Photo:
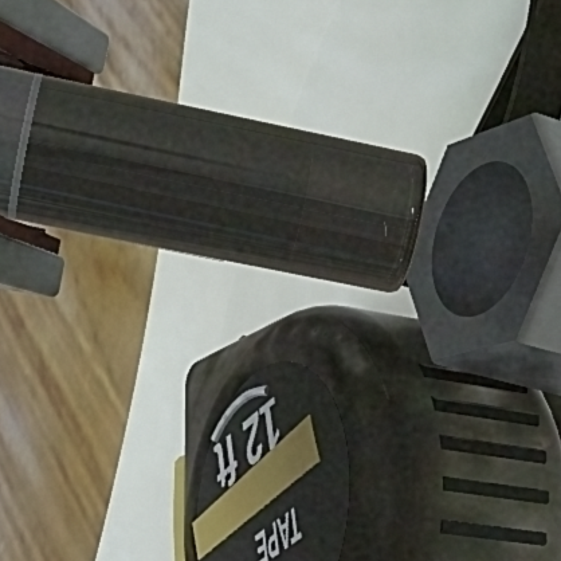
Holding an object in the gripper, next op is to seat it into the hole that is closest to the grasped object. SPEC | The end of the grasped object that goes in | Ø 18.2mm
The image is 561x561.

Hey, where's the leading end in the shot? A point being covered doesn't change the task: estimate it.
(412, 225)
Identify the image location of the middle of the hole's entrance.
(480, 239)
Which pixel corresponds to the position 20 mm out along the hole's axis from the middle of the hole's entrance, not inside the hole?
(357, 202)
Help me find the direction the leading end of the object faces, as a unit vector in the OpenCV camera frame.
[0.98, 0.19, 0.08]
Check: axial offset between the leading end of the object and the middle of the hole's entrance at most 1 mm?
no
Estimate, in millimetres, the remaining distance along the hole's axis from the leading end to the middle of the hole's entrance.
11.0 mm
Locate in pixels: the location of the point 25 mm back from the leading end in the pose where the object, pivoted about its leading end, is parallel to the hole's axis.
(250, 178)
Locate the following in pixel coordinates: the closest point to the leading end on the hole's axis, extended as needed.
(413, 219)
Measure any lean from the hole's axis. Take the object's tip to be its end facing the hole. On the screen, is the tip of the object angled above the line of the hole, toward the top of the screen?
Yes
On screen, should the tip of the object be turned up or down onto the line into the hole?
down
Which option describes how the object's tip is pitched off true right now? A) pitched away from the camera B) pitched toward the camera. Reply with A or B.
B
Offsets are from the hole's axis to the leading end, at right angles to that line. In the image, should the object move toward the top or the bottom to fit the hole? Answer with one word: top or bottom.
top
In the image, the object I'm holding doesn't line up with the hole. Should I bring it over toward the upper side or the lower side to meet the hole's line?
upper
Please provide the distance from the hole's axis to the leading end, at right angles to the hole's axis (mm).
0.8
